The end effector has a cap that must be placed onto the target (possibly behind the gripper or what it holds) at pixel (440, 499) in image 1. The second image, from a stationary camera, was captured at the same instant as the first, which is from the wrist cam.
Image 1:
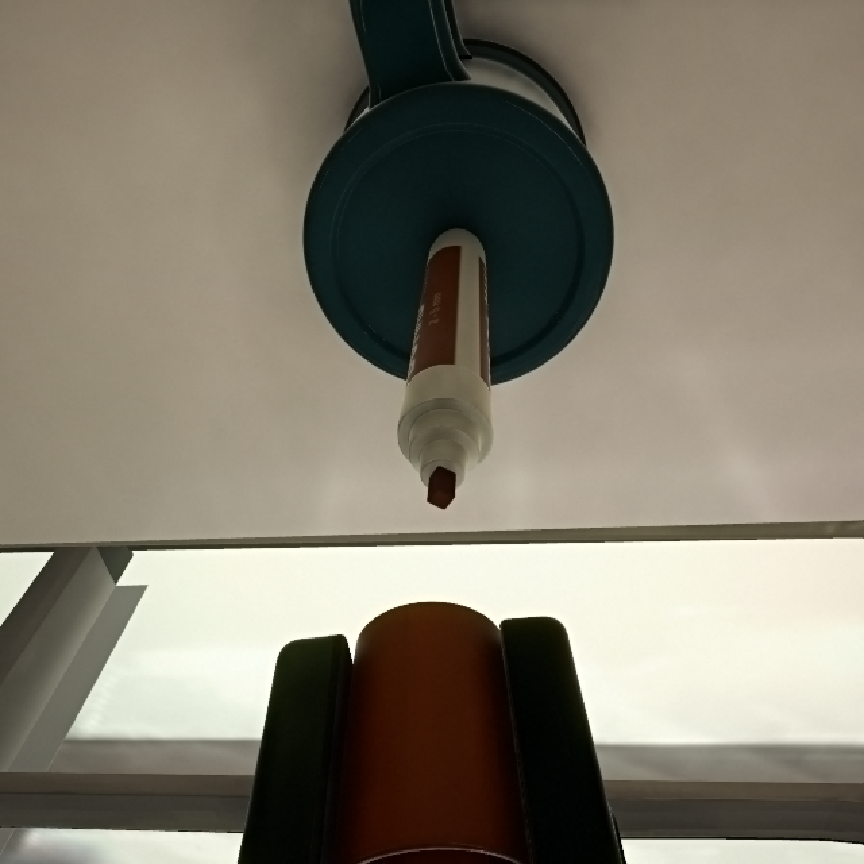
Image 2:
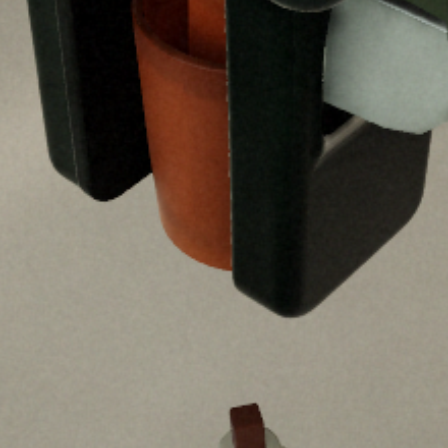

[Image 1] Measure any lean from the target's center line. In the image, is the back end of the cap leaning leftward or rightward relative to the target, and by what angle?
Rightward, 4.6°
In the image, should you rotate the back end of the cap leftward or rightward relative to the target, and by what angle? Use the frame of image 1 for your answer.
Leftward, 4.6°
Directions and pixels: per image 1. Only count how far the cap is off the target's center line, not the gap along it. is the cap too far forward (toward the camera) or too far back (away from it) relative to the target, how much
too far forward, 2.7 mm
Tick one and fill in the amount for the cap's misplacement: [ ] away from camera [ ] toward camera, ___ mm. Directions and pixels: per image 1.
Toward camera, 2.7 mm
